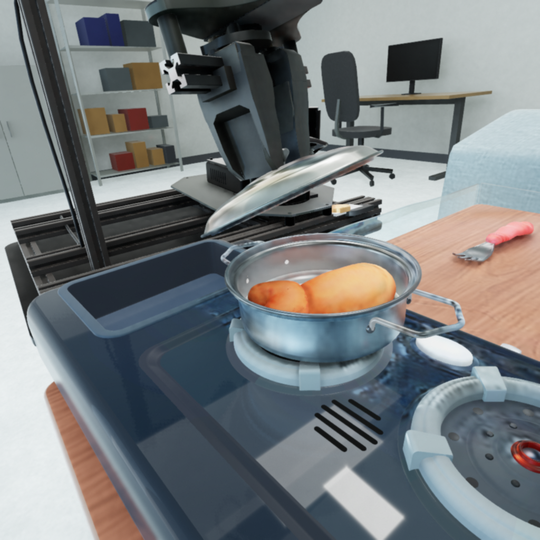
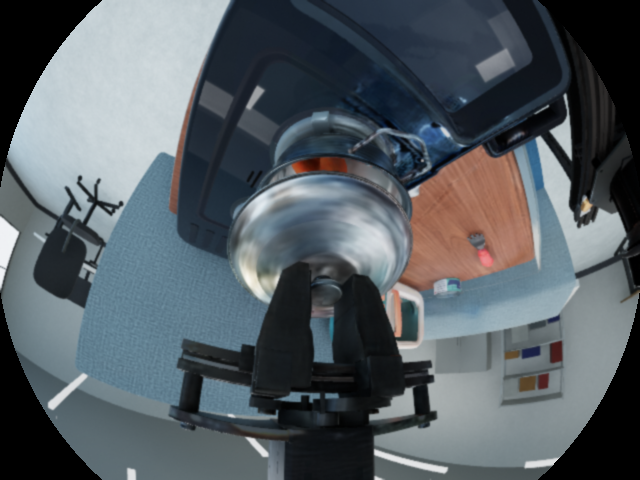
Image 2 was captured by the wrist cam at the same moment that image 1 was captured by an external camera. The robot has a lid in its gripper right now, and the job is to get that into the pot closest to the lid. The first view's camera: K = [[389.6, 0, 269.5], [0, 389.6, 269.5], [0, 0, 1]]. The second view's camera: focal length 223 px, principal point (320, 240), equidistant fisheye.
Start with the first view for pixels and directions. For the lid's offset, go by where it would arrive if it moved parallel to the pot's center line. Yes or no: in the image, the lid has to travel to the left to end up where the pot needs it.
No
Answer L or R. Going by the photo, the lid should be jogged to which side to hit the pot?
R
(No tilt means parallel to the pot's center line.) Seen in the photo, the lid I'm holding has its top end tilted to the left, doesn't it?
Yes
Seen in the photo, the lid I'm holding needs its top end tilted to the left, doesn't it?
No
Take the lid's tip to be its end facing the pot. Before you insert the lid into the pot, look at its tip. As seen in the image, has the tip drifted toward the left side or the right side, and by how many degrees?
The right side, 23 degrees
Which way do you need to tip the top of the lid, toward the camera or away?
toward
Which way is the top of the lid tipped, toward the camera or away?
away
